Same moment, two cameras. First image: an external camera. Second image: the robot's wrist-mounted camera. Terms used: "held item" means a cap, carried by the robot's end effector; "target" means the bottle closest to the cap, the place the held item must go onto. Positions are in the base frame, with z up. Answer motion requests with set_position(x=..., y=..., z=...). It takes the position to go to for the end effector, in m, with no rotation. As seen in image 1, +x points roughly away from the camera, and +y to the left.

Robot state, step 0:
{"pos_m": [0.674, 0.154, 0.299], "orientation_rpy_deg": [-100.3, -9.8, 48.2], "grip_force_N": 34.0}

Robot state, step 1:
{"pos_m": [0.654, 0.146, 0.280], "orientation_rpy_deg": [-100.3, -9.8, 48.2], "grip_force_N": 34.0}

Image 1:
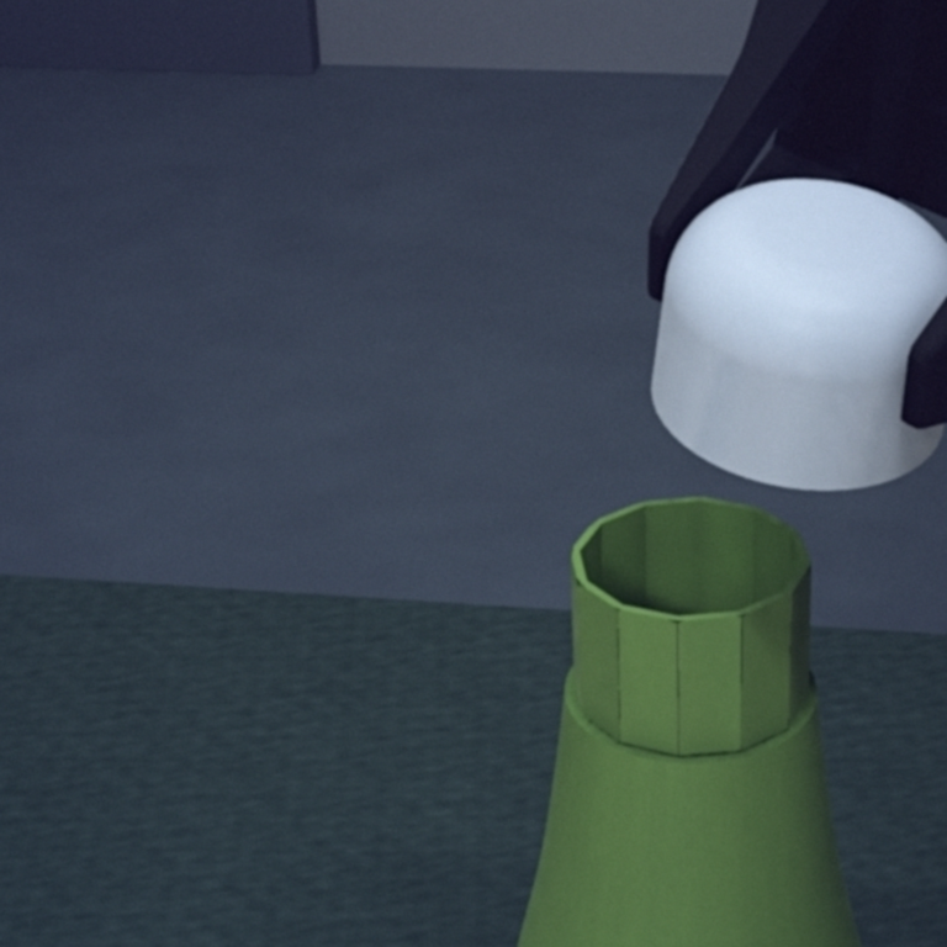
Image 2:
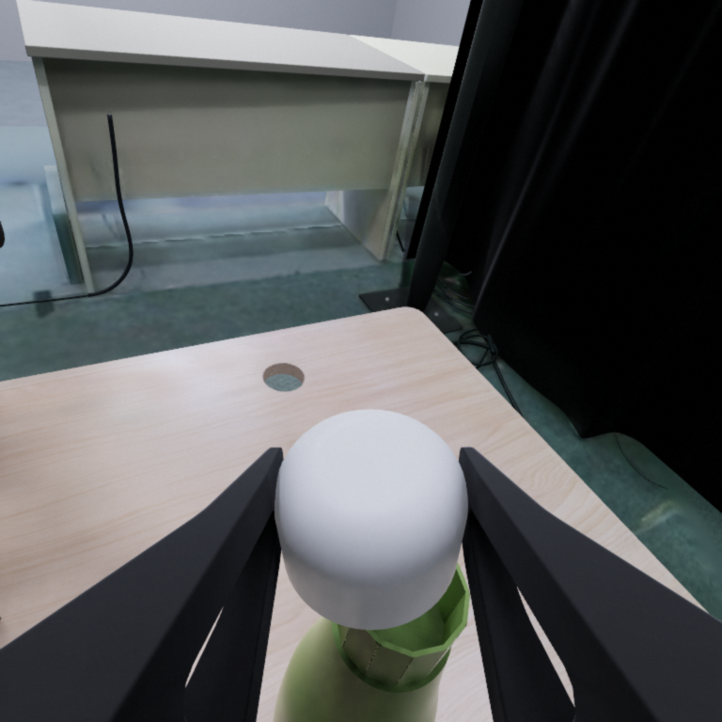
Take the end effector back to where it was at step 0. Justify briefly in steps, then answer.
Now at [0.654, 0.146, 0.280]
Move by [0.020, 0.008, 0.019]
x: 0.654 + 0.020 = 0.674
y: 0.146 + 0.008 = 0.154
z: 0.280 + 0.019 = 0.299
Answer: set_position(x=0.674, y=0.154, z=0.299)
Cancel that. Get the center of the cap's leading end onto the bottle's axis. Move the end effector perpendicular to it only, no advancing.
set_position(x=0.663, y=0.161, z=0.280)
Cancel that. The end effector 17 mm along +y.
set_position(x=0.654, y=0.163, z=0.280)
